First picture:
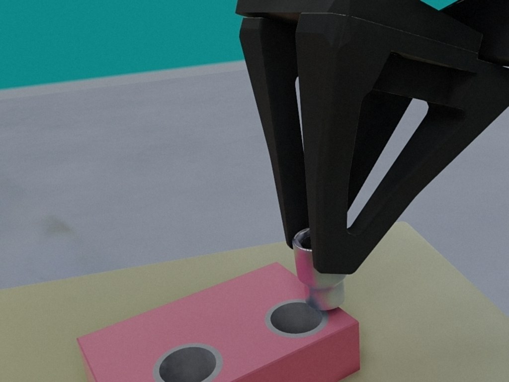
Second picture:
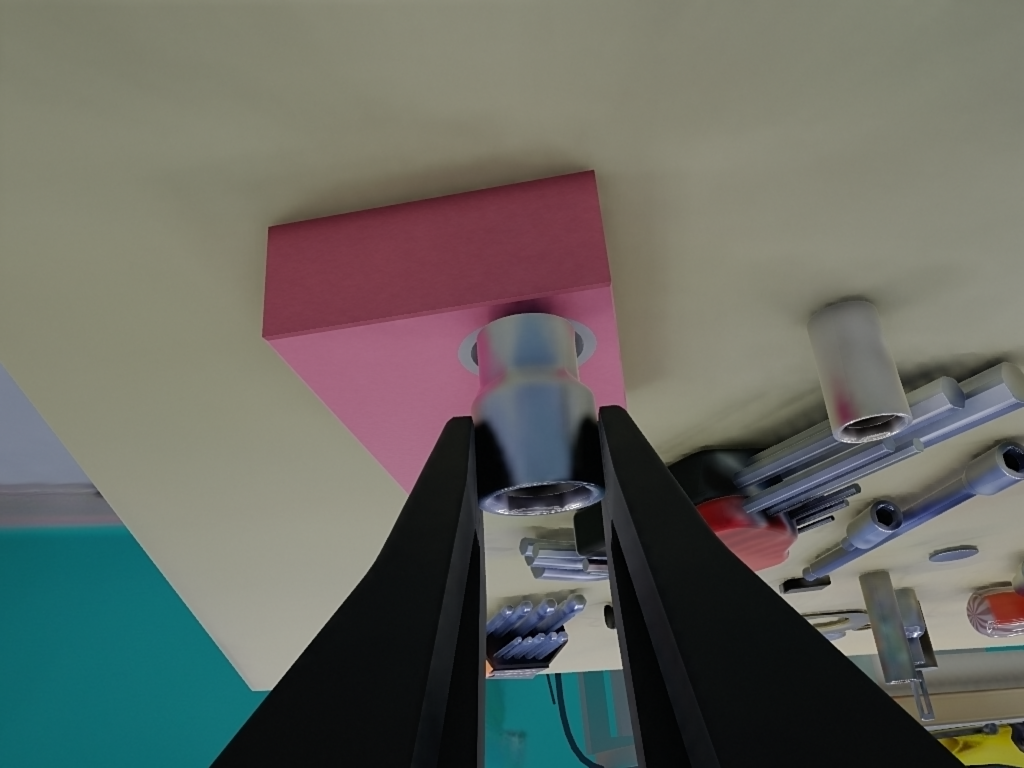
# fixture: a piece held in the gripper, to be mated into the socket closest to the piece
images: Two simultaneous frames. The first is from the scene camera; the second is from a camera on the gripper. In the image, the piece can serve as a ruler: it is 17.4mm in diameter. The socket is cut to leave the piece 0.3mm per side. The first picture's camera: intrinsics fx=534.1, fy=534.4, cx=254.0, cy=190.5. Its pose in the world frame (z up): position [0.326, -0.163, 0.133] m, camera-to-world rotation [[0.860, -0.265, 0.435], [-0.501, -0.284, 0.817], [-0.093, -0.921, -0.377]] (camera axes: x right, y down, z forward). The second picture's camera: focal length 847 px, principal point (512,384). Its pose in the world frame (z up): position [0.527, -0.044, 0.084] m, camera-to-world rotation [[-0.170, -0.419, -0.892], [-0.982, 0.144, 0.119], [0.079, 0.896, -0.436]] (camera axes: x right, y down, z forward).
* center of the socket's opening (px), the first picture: (296,317)
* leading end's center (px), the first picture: (325,298)
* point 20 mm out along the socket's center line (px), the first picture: (292,267)
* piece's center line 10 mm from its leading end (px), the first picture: (322,274)
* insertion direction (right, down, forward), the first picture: [0.09, 0.92, 0.38]
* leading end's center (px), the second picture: (525,334)
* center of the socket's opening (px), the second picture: (527,350)
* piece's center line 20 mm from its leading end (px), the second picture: (538,466)
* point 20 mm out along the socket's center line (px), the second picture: (539,468)
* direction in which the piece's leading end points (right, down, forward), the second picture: [-0.09, -0.92, 0.38]
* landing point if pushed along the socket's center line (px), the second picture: (523,313)
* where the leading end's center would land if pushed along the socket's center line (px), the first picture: (325,306)
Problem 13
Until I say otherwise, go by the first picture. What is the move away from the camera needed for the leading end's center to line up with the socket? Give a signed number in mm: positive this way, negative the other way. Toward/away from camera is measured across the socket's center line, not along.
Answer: -5.5
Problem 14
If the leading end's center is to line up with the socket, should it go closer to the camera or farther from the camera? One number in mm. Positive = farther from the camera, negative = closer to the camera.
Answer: -5.5
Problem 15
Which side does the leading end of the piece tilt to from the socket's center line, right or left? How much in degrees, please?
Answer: right, 3.3 degrees
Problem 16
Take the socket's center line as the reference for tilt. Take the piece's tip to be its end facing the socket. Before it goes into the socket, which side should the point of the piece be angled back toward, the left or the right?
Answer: It should be angled back toward the left.
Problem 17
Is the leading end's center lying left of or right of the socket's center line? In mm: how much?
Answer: right, 10.5 mm
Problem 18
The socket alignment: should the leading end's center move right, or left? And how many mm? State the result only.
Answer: left, 10.5 mm
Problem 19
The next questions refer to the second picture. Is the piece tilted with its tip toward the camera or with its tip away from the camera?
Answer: It's tilted 3.8° with its tip toward the camera.
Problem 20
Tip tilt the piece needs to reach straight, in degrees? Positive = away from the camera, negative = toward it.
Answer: +3.8°
